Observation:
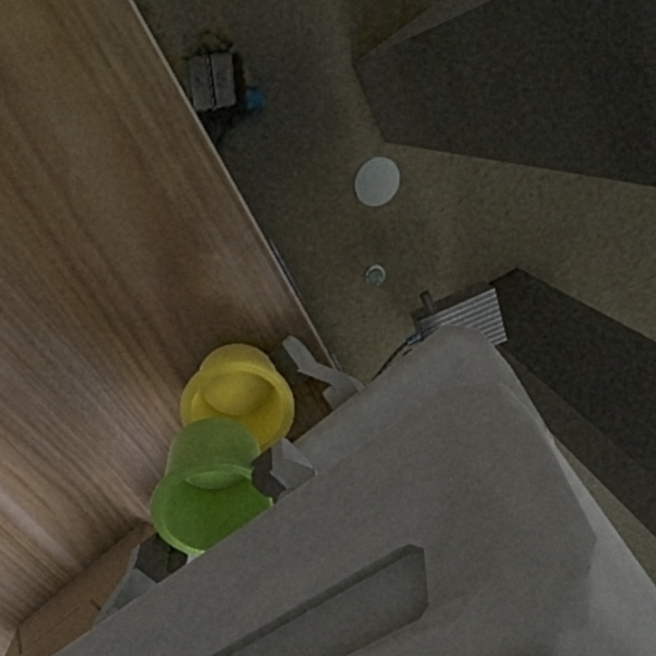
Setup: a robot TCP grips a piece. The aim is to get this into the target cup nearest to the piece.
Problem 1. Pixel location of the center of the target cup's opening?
[237, 413]

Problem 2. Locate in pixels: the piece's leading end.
[214, 454]

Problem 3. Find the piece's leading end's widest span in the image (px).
90

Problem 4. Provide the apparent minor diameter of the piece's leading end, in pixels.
72

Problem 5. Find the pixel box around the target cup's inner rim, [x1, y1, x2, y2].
[191, 371, 283, 451]

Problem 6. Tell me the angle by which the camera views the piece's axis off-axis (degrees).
37.3

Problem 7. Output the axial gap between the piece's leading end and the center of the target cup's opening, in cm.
2.91

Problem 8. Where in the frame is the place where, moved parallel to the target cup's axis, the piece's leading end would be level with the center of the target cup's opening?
[216, 421]

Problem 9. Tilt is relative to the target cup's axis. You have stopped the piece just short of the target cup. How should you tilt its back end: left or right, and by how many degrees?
Left, 3.5°

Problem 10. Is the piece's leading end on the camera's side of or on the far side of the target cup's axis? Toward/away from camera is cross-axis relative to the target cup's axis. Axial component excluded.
far side

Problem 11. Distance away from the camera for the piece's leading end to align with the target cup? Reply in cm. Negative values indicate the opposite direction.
-0.49

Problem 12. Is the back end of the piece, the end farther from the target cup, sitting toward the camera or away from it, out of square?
Away from it

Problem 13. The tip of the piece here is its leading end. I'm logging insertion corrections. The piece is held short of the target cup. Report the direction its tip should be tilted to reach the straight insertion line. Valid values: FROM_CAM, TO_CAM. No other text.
FROM_CAM

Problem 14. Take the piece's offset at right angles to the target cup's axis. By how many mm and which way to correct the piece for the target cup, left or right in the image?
9.8 mm right
